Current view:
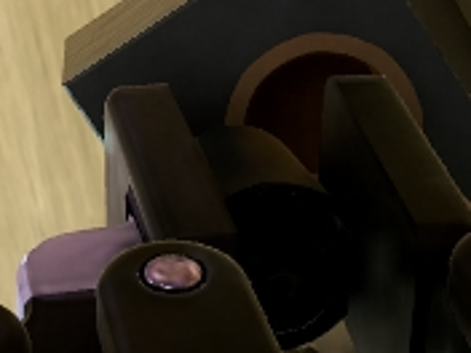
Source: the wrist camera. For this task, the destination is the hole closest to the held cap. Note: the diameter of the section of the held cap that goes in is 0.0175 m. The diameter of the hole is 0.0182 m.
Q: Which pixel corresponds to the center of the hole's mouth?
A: (323, 129)
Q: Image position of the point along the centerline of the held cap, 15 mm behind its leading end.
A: (258, 239)
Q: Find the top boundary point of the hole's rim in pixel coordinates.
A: (325, 51)
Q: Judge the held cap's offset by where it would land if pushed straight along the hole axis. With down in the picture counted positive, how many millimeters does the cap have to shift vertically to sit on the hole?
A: -6 mm
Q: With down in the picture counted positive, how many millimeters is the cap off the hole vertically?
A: 6 mm
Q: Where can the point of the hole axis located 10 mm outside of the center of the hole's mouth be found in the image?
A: (336, 148)
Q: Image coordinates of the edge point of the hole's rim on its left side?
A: (242, 128)
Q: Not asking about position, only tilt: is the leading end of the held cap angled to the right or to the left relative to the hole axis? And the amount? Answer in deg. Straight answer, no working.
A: 6 degrees left
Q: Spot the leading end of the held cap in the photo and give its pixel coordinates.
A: (231, 188)
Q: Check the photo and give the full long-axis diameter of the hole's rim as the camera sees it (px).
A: 161
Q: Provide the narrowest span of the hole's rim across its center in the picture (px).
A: 153
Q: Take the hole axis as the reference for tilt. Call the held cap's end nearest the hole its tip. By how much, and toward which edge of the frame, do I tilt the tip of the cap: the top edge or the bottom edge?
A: 7° toward the bottom edge
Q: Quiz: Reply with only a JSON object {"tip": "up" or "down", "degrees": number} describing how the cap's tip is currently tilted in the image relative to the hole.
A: {"tip": "up", "degrees": 7}
